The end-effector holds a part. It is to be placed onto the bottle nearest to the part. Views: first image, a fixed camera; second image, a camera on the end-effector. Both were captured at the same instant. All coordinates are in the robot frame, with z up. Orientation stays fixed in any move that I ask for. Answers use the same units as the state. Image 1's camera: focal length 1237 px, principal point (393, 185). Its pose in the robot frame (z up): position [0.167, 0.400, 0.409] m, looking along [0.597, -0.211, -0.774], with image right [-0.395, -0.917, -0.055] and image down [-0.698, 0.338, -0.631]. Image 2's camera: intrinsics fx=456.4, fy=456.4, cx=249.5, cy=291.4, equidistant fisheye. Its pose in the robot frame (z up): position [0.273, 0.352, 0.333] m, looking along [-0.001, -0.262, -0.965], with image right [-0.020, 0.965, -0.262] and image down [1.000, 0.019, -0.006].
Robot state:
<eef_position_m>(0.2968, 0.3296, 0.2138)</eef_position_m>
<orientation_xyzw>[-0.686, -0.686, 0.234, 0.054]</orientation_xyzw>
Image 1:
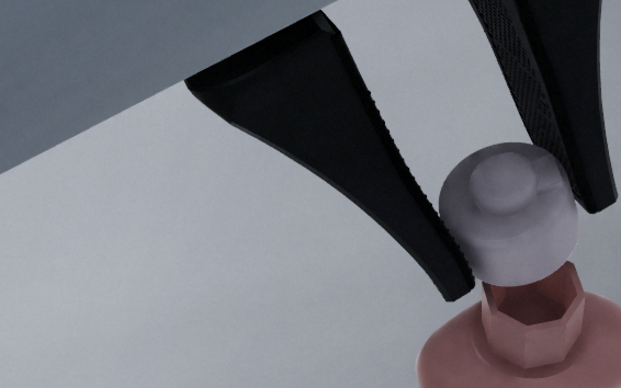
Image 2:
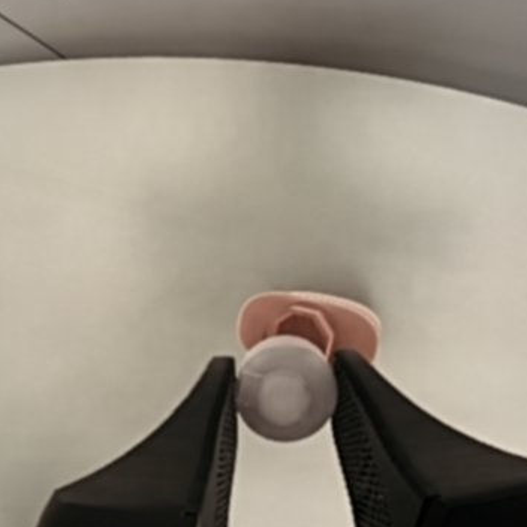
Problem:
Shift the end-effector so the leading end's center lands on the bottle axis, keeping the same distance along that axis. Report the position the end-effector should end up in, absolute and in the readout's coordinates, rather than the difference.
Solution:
(0.2869, 0.3312, 0.2138)
